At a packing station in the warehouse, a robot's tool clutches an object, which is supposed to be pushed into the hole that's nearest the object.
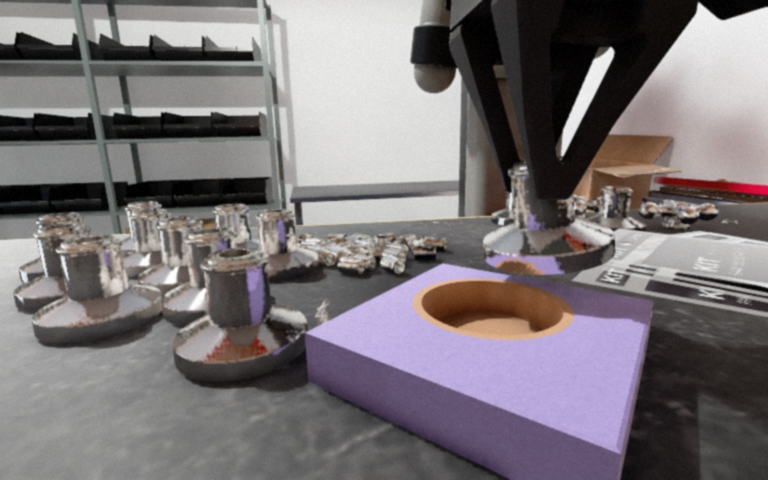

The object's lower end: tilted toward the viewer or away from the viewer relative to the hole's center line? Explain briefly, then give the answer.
If it were straight, the object would be seen about 76° from end-on
It's seen about 71° from end-on
Its top leans 76 - 71 = 5° toward the viewer, so its lower end points away from the viewer
=> Away
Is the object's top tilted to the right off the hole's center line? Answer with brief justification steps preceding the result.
Lower end at (545, 251)
20 mm back along its center line: (542, 210)
If it were straight, that would be at (548, 209)
The difference has a component of 6.1 px to the left
At about 2.36 px/mm, that's 6.1 / 2.36 = 2.6 mm
Its top leans asin(2.6 / 20) = 7° that way, so its lower end points to the right
=> No
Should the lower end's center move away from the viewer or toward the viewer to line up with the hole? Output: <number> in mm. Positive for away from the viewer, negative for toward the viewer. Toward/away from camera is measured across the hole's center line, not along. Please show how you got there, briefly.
Lower end at (545, 251), hole at (489, 303)
Gap along the axis ≈ 15.9 mm
Pushed straight in, it lands at (543, 283)
Its miss has a component of 24.5 px away from the viewer
Scale that way ≈ 0.77 px/mm
Offset = 24.5 / 0.77 = 31.8 mm
=> -31.8
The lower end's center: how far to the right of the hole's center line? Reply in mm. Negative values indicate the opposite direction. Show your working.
Lower end at (545, 251), hole at (489, 303)
Gap along the axis ≈ 15.9 mm
Pushed straight in, it lands at (543, 283)
Its miss has a component of 52.5 px to the right
Scale that way ≈ 2.35 px/mm
Offset = 52.5 / 2.35 = 22.3 mm
=> 22.3
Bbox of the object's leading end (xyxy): [483, 234, 615, 274]
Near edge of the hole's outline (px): (482, 333)
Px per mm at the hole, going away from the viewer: 0.9
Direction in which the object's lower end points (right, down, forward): [0.17, 0.95, 0.26]
